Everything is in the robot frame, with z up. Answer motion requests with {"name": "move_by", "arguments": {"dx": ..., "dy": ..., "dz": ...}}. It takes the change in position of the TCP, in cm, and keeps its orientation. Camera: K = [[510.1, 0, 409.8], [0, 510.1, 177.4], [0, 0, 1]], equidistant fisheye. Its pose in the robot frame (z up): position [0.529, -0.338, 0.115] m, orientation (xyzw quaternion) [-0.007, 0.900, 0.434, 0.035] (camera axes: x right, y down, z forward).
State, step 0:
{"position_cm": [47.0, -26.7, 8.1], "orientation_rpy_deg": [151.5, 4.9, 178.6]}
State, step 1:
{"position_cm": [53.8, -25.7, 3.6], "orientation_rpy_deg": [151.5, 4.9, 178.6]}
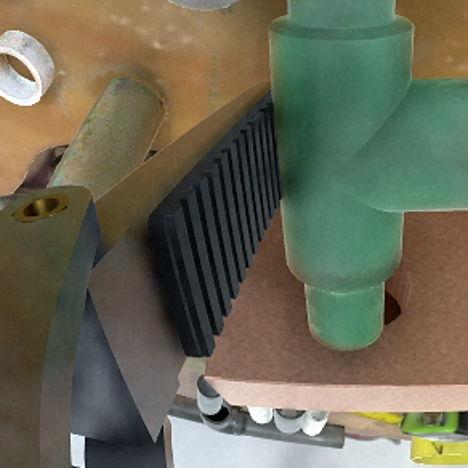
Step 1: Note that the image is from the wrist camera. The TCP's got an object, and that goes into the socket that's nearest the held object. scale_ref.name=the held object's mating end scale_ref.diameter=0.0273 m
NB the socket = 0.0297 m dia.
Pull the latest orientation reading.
[151.5, 4.9, 178.6]

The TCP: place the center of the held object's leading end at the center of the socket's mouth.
{"name": "move_by", "arguments": {"dx": -0.2, "dy": 0.6, "dz": -1.5}}

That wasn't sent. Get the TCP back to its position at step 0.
{"name": "move_by", "arguments": {"dx": -6.8, "dy": -1.0, "dz": 4.5}}

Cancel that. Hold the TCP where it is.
{"name": "move_by", "arguments": {"dx": 0.0, "dy": 0.0, "dz": 0.0}}
